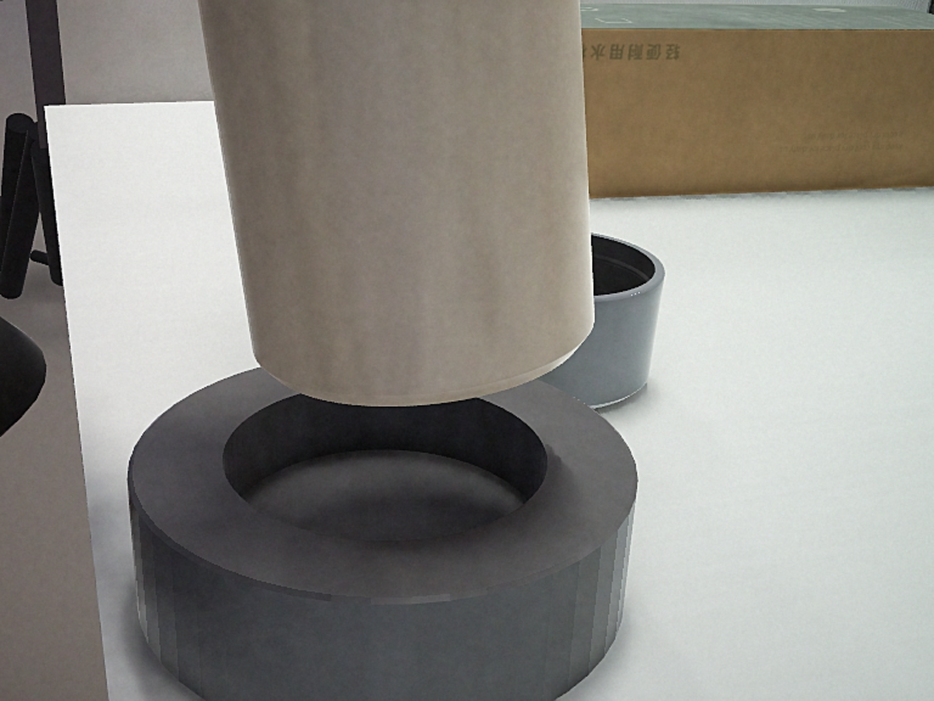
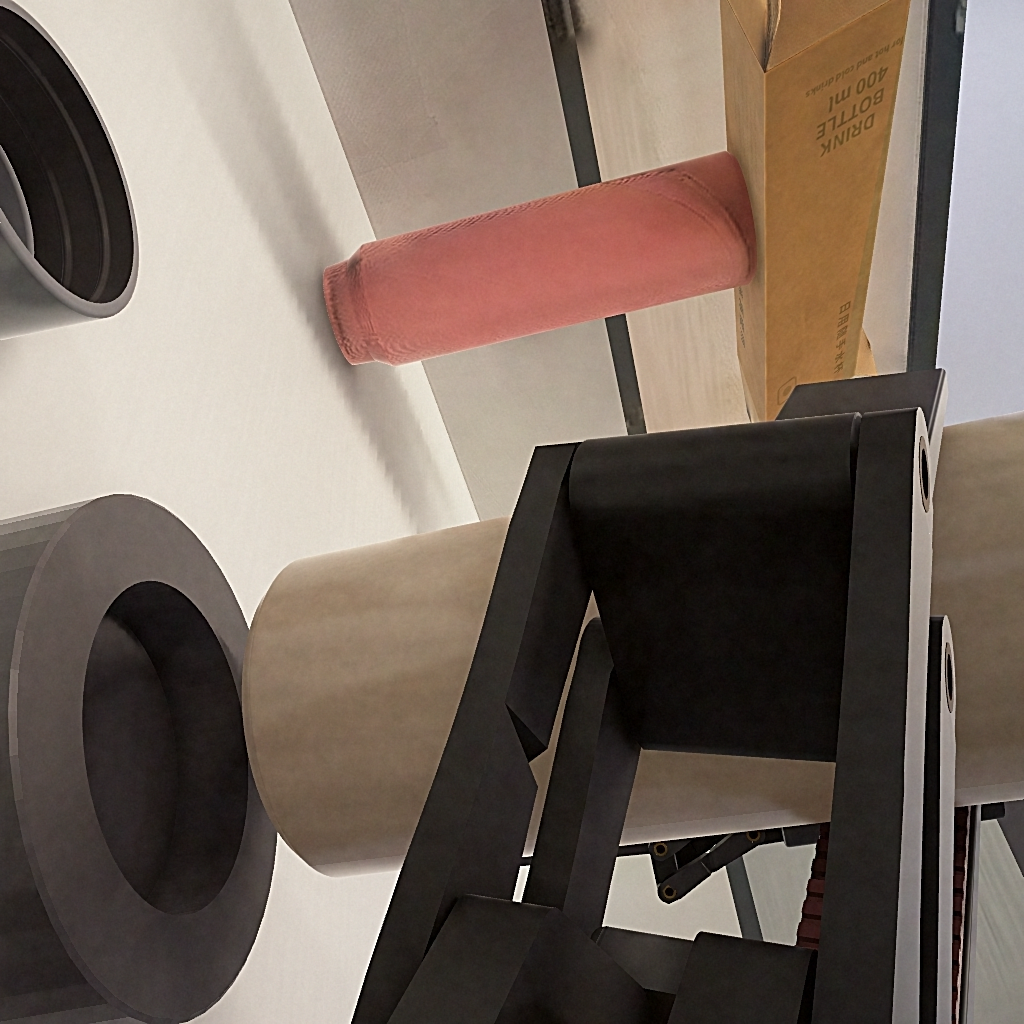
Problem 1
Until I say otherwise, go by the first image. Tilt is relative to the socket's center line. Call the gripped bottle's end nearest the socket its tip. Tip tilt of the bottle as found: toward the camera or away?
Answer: As found, the tip is tilted 3° toward the camera.

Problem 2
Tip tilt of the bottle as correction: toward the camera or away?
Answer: As correction, the tip should be tilted 3° away from the camera.

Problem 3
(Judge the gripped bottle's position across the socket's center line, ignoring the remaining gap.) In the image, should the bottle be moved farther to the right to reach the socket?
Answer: No

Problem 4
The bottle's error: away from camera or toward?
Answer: Toward the camera.

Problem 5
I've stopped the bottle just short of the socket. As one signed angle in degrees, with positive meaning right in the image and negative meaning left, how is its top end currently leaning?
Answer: -7°

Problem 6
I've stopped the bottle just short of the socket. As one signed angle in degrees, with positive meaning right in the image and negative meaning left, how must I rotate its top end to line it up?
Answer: 7°
